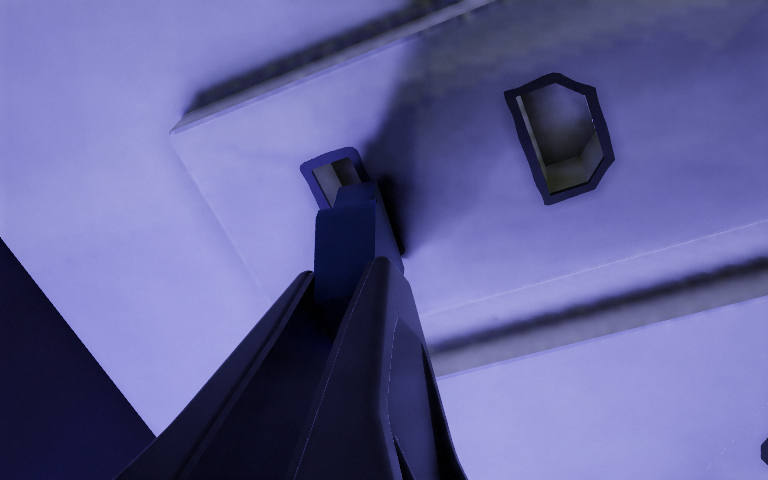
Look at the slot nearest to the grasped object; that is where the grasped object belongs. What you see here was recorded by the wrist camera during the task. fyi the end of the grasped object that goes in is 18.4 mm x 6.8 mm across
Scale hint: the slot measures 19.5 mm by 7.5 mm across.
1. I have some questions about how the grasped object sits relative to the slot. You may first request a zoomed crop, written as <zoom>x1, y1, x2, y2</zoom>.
<zoom>300, 90, 520, 310</zoom>
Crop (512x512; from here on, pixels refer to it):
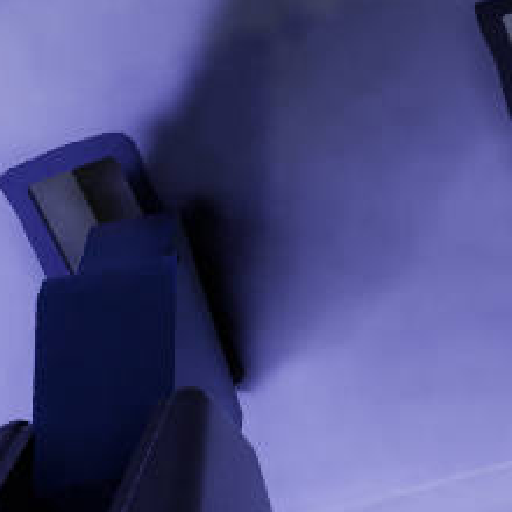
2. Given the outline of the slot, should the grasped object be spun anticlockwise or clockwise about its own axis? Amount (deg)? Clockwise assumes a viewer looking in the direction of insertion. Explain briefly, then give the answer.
Across its leading end, its midline runs from [126, 332] to [212, 316]
Matched to the slot, that would run from [128, 337] to [209, 311]
So it's rolled about 8° clockwise
Answer: Anticlockwise, 8°
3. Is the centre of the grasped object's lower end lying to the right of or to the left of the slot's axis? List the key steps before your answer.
Leading end at [168, 324], slot at [123, 280]
Gap along the axis ≈ 2.2 mm
Pushed straight in, it lands at [172, 309]
Its miss has a component of 54.9 px to the right
Scale that way ≈ 13.3 px/mm
Offset = 54.9 / 13.3 = 4.1 mm
Answer: Right
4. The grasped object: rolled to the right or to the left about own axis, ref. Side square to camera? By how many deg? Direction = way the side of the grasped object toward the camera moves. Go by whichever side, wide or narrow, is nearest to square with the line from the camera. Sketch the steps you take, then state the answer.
Across its leading end, its midline runs from [126, 332] to [212, 316]
Square to the camera, that would run from [124, 314] to [212, 334]
So it's rolled about 27° to the left
Answer: Left, 27°
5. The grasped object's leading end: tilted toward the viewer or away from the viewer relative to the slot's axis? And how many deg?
Toward, 1°
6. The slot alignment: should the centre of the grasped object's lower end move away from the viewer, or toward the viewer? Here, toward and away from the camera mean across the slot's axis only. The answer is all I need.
Toward
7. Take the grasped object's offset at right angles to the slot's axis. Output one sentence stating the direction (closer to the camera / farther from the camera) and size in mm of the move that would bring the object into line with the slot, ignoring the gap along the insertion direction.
Move it 1.3 mm closer to the camera.
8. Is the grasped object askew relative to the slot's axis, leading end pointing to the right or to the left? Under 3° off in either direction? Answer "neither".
neither
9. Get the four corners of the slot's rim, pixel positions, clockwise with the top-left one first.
[22, 185], [114, 152], [220, 369], [131, 396]
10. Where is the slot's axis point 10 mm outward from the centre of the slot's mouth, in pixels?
[102, 349]
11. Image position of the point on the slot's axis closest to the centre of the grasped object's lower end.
[119, 294]
